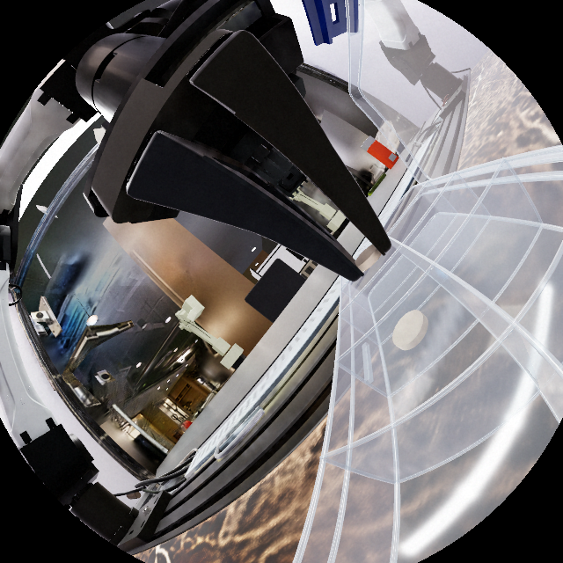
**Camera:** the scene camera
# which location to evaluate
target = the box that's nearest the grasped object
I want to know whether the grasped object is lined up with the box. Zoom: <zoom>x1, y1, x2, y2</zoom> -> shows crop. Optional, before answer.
<zoom>290, 190, 460, 360</zoom>
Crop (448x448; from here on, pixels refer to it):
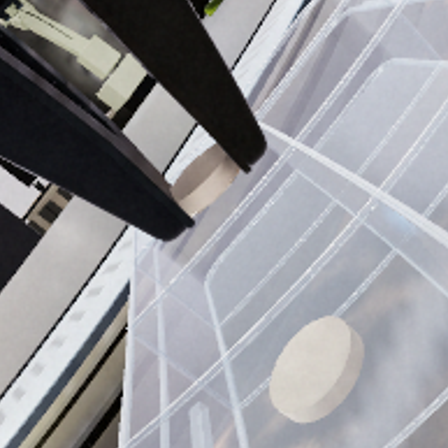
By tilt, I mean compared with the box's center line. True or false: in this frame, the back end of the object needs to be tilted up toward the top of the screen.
False
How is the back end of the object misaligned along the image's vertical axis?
Tilted up
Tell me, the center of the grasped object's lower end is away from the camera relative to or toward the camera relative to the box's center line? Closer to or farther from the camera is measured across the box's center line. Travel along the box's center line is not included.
Toward
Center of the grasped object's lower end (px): [216, 192]
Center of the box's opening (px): [200, 214]
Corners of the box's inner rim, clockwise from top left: [251, 122], [291, 145], [130, 326], [133, 262]
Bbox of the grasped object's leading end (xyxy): [184, 160, 249, 225]
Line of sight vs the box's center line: 76°
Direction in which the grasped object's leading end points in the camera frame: [0.73, 0.68, 0.03]
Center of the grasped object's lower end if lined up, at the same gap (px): [194, 208]
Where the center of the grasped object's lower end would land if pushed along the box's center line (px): [223, 197]
